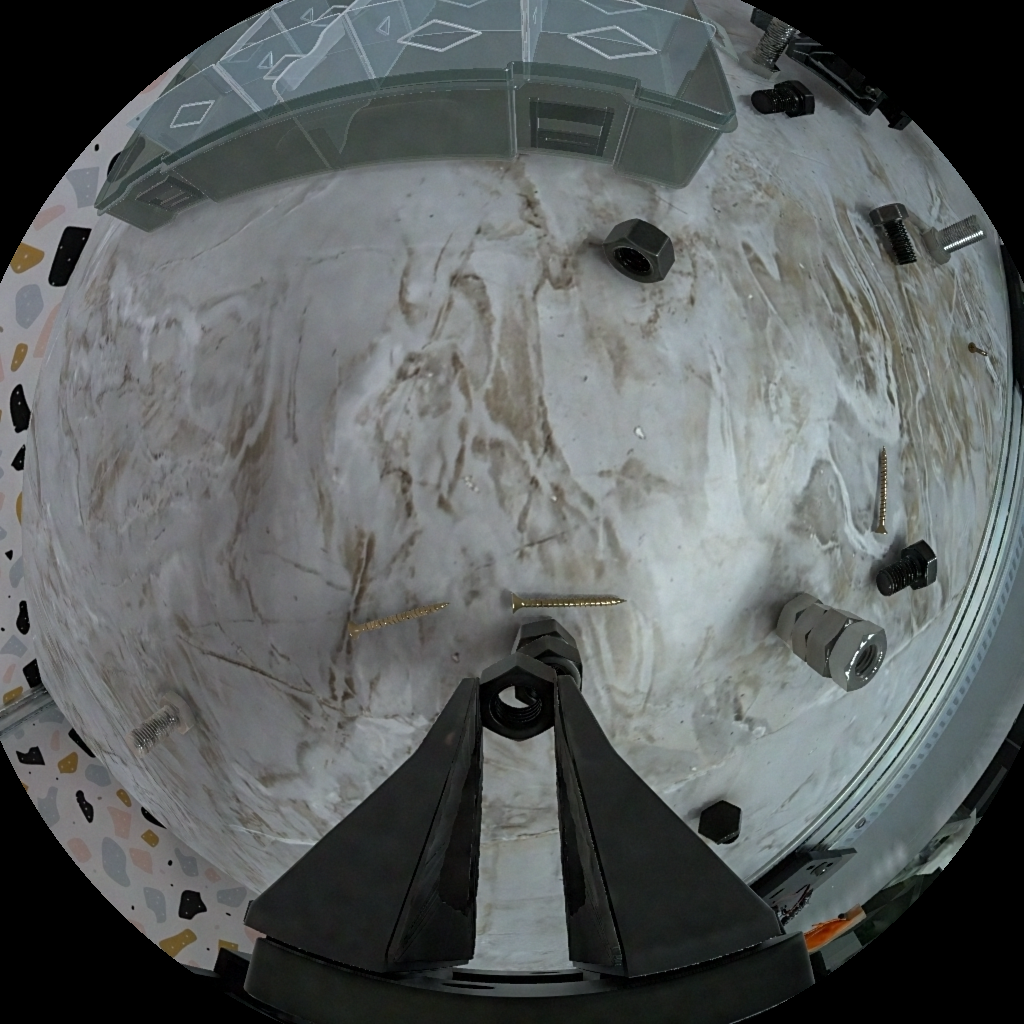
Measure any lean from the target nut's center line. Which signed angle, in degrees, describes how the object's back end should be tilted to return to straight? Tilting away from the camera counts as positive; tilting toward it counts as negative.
+6.7°
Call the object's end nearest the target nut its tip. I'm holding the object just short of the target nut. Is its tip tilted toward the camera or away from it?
Away from the camera.
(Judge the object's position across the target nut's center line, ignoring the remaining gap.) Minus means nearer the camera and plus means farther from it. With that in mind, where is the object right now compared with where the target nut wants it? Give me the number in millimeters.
-3 mm
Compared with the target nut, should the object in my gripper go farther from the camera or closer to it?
It should go farther from the camera.
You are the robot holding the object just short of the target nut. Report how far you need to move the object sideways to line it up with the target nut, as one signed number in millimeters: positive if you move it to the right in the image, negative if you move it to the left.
+9 mm
